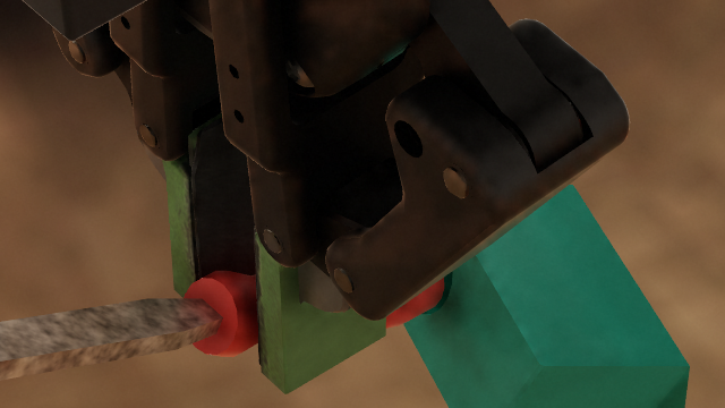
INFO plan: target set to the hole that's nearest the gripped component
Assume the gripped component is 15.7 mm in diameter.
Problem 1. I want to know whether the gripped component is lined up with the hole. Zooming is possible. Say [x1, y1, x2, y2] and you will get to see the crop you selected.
[360, 220, 520, 380]
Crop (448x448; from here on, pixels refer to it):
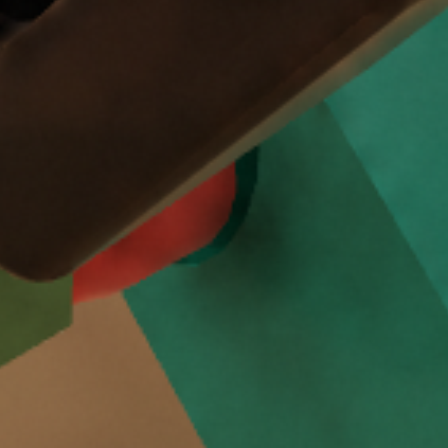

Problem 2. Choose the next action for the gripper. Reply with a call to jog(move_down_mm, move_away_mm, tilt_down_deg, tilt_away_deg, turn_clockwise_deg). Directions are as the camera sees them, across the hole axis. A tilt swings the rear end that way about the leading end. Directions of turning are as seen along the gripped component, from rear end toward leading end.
jog(-1.6, 3.6, -7, 14, 0)

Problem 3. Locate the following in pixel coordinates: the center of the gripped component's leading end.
[170, 172]

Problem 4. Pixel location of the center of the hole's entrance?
[186, 150]

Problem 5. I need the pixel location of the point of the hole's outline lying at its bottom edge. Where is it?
[183, 267]

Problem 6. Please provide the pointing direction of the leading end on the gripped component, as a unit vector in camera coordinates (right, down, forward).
[0.63, -0.07, 0.77]

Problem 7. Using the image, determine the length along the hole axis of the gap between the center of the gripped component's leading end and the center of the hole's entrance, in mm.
4.2 mm

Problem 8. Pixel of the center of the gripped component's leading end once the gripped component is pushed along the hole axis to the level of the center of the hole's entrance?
[216, 174]

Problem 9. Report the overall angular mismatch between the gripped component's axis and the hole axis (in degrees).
15.7°
